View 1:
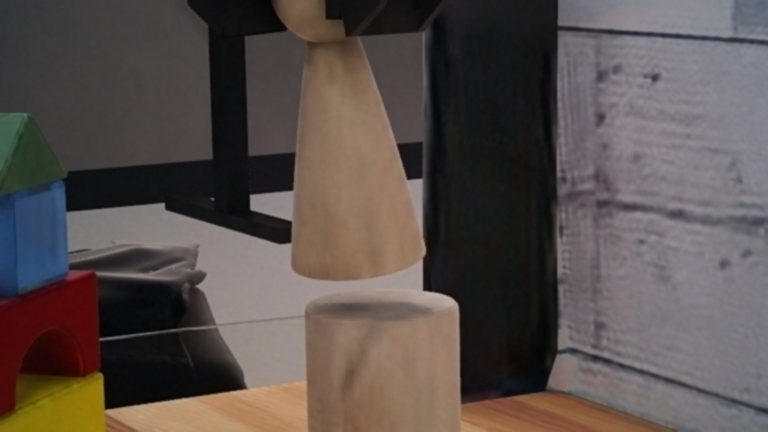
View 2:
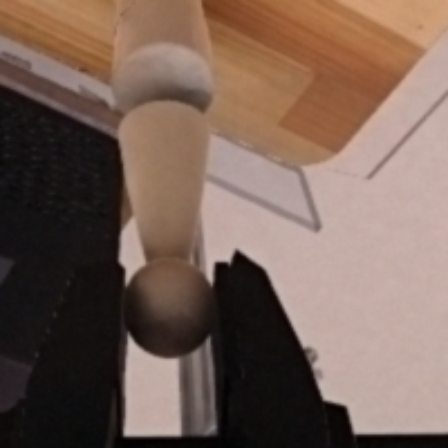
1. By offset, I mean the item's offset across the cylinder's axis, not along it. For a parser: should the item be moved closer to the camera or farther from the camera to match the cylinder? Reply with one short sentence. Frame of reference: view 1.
It should be moved farther from the camera.
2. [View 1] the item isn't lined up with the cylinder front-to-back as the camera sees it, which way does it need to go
back, away from the camera
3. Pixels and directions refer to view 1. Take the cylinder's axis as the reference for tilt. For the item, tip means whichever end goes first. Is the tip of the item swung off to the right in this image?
Yes.
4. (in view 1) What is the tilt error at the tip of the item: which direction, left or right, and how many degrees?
Right, 5°
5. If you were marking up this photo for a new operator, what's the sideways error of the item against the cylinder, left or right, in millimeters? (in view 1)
Left, 4.1 mm
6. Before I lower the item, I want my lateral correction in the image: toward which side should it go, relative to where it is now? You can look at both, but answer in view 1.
The right.
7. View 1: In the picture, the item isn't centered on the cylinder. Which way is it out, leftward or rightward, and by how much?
Leftward, 4.1 mm
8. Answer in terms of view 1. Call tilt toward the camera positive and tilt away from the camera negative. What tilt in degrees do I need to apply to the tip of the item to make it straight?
+8°
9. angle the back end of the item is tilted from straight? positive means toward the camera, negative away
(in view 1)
+8°
